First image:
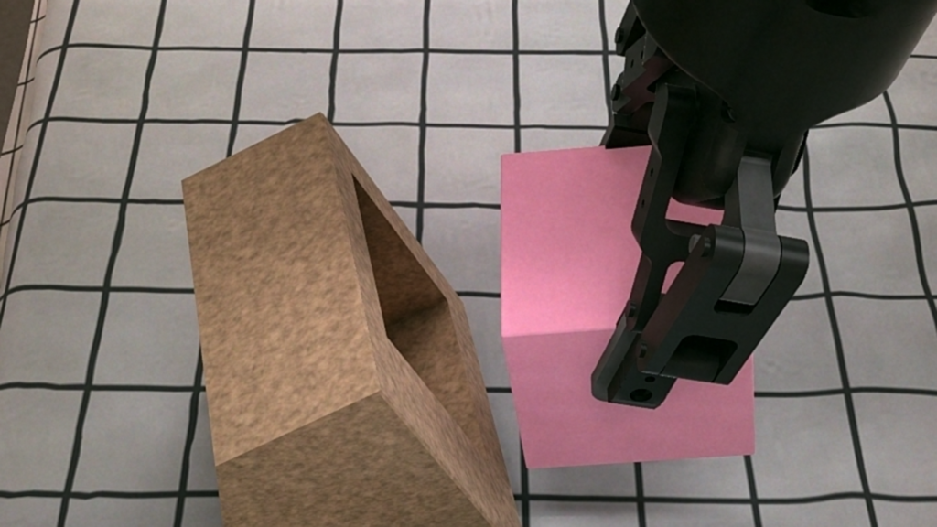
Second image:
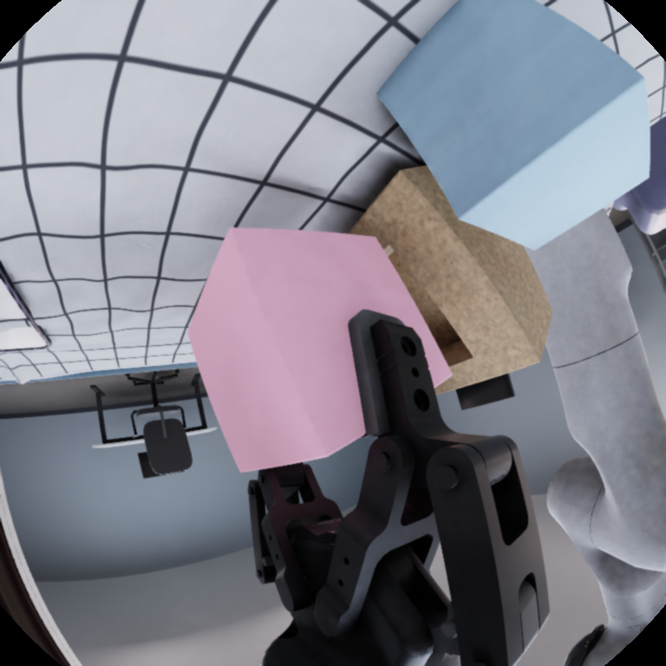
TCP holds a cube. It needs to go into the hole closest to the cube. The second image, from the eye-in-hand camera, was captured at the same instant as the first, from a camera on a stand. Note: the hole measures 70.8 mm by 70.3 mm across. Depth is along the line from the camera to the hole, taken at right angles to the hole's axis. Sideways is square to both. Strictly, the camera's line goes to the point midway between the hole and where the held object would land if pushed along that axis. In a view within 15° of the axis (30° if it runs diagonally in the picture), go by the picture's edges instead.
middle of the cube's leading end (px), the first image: (513, 312)
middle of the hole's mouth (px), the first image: (419, 316)
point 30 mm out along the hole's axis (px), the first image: (505, 276)
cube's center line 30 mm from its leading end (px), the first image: (610, 305)
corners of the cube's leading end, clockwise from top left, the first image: (500, 153), (524, 293), (526, 470), (500, 335)
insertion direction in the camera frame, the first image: [-0.89, 0.42, 0.18]
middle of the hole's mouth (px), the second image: (392, 327)
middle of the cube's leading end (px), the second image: (363, 337)
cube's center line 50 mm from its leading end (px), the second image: (277, 361)
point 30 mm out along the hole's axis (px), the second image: (360, 356)
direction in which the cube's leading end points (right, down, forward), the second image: [0.72, -0.17, 0.68]
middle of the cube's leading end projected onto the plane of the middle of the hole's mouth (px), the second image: (393, 311)
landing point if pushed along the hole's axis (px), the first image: (434, 349)

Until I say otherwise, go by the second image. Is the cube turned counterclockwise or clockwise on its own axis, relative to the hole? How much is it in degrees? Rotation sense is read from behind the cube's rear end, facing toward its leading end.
counterclockwise, 2 deg

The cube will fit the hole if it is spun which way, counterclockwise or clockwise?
clockwise

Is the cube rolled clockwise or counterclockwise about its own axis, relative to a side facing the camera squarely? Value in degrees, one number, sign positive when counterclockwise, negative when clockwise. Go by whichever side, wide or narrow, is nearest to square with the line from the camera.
15

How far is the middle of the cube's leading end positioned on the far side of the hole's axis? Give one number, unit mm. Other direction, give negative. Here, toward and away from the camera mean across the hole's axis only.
-9

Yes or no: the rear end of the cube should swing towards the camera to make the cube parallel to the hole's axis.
no

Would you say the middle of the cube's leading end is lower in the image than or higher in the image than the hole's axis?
higher

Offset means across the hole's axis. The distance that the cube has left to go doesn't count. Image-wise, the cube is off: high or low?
High
